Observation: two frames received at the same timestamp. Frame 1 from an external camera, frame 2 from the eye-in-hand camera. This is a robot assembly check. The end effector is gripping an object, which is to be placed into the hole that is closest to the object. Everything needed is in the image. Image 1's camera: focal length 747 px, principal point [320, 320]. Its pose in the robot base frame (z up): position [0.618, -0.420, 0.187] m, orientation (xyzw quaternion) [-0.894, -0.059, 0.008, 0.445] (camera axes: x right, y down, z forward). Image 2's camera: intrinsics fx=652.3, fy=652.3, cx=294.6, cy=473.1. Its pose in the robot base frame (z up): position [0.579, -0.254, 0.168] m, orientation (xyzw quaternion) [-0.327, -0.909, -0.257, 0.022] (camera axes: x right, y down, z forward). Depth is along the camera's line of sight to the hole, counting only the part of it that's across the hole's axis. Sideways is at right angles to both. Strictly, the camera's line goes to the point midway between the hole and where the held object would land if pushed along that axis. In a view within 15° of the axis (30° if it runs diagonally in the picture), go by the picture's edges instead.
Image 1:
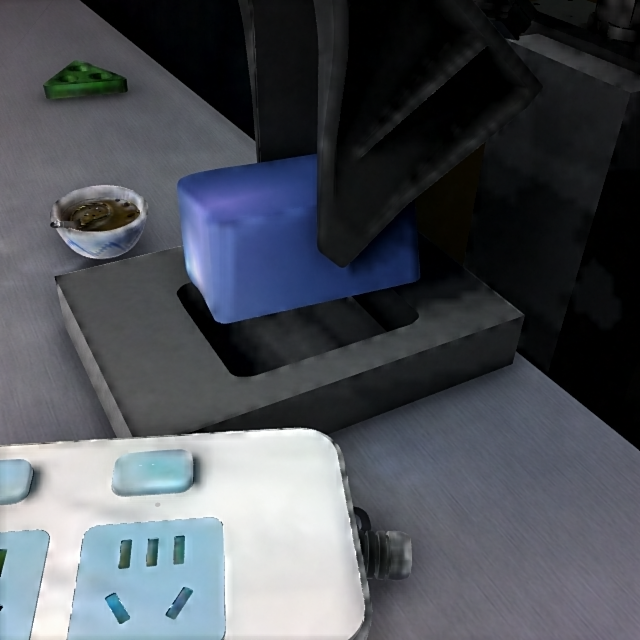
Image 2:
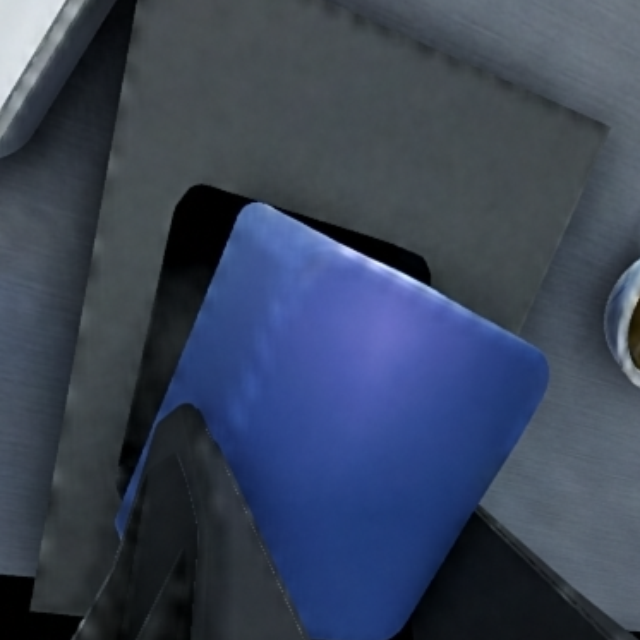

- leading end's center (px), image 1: [297, 273]
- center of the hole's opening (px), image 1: [295, 303]
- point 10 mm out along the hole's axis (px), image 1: [296, 281]
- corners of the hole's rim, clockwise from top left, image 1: [170, 287], [342, 242], [425, 319], [235, 382]
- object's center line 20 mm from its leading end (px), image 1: [293, 222]
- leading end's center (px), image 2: [287, 412]
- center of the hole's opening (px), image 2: [270, 384]
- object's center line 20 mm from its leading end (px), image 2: [325, 452]
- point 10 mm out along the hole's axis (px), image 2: [278, 400]
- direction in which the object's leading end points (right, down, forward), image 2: [-0.39, -0.47, 0.79]
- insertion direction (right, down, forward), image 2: [-0.21, -0.45, 0.87]
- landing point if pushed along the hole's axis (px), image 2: [278, 395]
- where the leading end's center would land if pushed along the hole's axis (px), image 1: [297, 298]

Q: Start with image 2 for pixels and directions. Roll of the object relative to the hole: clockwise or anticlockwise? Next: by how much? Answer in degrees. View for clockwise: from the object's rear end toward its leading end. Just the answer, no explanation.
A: clockwise, 9°

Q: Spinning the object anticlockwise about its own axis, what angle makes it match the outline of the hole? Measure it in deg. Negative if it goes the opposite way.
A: 9

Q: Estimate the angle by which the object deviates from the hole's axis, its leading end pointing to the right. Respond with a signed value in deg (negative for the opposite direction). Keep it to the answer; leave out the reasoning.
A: -8

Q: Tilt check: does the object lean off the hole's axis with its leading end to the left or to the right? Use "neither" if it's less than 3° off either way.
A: left

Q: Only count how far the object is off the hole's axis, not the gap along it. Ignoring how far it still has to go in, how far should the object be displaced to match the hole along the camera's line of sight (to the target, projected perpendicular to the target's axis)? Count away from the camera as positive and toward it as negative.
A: -3 mm

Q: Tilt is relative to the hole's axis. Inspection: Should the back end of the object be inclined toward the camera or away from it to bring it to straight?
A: The back end should be inclined 8° toward the camera.

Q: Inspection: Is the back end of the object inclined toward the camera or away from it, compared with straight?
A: The back end is inclined 8° away from the camera.

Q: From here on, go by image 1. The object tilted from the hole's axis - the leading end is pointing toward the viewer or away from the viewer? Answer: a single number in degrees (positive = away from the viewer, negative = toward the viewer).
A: -10
